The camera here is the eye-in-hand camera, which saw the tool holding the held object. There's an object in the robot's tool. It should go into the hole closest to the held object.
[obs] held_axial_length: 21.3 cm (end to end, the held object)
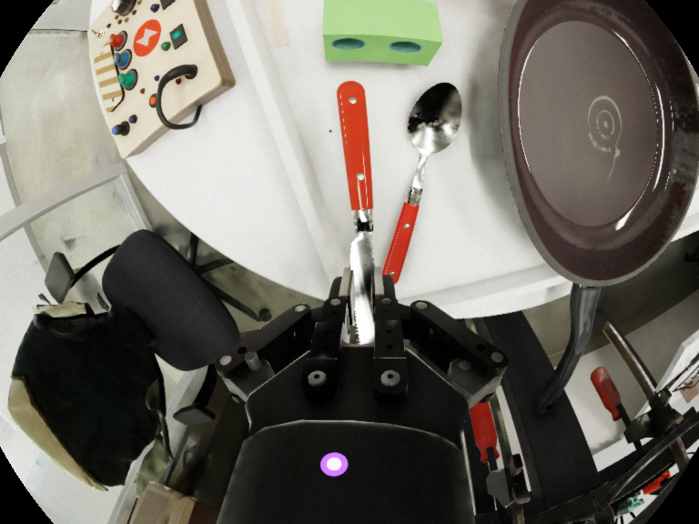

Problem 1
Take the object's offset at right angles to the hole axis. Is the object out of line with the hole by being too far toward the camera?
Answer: No
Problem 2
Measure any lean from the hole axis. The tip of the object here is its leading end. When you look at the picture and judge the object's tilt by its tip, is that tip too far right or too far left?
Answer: The tip is too far left.
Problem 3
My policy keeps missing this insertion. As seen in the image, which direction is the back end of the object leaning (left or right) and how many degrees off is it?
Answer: Right, 4 degrees
